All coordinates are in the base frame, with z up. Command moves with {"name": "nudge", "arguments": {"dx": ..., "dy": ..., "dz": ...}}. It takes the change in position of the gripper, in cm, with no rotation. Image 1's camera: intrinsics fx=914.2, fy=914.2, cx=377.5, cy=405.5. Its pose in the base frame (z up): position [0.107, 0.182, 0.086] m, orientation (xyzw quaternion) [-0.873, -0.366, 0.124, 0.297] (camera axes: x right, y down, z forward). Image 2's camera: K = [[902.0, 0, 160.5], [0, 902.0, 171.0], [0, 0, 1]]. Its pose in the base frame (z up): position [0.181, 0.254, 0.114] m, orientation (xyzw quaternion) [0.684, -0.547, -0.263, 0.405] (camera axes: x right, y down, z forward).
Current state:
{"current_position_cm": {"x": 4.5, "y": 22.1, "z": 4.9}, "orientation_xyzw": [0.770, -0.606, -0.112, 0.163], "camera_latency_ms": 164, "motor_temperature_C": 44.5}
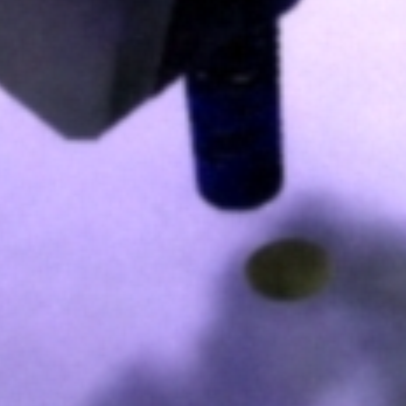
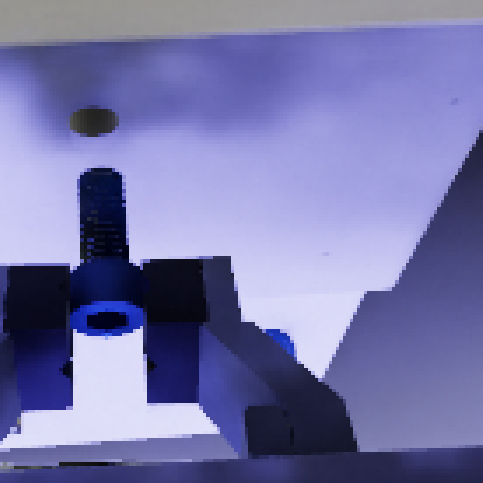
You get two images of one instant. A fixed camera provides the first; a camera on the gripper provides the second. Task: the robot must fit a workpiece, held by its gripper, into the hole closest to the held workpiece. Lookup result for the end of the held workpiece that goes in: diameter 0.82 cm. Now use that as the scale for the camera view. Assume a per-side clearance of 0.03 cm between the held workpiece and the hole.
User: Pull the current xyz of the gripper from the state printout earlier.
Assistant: {"x": 4.5, "y": 22.1, "z": 4.9}
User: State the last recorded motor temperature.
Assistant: 44.5 C
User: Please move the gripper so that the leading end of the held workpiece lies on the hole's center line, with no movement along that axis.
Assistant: {"name": "nudge", "arguments": {"dx": 0.4, "dy": 0.2, "dz": 0.0}}
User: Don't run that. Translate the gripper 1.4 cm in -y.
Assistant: {"name": "nudge", "arguments": {"dx": 0.0, "dy": -1.4, "dz": 0.0}}
